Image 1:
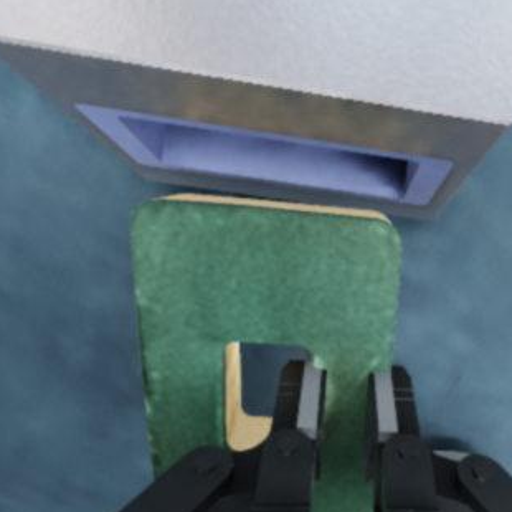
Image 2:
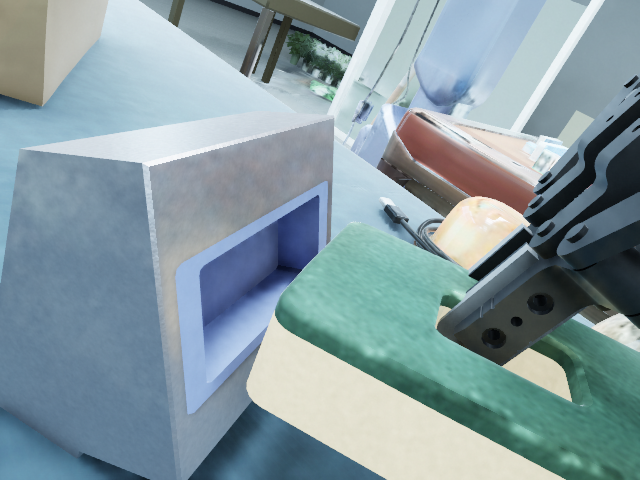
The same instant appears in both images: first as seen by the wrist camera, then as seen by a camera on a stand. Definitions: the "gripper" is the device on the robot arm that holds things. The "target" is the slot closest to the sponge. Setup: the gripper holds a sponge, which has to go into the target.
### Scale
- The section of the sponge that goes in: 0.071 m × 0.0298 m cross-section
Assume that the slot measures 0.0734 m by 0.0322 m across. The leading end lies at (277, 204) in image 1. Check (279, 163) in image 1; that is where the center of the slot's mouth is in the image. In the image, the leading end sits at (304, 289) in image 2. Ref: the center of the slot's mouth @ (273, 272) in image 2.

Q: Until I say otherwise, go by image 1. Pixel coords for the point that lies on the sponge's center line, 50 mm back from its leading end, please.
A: (274, 367)
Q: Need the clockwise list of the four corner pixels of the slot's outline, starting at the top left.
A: (113, 114), (420, 162), (402, 199), (163, 164)
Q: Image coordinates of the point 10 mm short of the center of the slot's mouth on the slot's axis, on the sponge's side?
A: (275, 199)
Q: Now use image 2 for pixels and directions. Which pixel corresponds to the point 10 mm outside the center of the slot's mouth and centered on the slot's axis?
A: (303, 278)
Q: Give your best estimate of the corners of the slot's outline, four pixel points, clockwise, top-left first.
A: (198, 268), (319, 193), (317, 274), (207, 386)
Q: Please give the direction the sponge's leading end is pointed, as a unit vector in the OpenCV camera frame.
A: [-0.89, -0.43, 0.18]
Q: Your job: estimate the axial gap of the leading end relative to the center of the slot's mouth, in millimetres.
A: 10.4 mm
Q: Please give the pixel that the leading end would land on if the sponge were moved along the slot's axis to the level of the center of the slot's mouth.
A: (273, 282)
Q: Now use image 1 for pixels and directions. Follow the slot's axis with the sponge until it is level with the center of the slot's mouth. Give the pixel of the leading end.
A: (281, 167)
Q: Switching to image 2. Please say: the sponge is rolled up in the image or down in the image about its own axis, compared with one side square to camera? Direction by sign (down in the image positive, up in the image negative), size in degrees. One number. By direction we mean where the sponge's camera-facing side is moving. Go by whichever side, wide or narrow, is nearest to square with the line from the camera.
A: 31
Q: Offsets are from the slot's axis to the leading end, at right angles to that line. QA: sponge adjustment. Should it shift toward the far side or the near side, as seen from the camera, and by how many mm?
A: Near side, 1.6 mm
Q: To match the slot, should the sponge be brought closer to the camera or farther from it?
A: Closer
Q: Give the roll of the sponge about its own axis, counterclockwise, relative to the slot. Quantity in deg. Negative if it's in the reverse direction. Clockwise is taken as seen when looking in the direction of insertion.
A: -1
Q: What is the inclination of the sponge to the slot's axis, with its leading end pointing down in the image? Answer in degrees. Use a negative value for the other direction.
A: -15
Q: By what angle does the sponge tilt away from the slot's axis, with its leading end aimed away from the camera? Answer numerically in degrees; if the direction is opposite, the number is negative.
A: -11
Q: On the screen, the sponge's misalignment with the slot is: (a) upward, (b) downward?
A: (b) downward
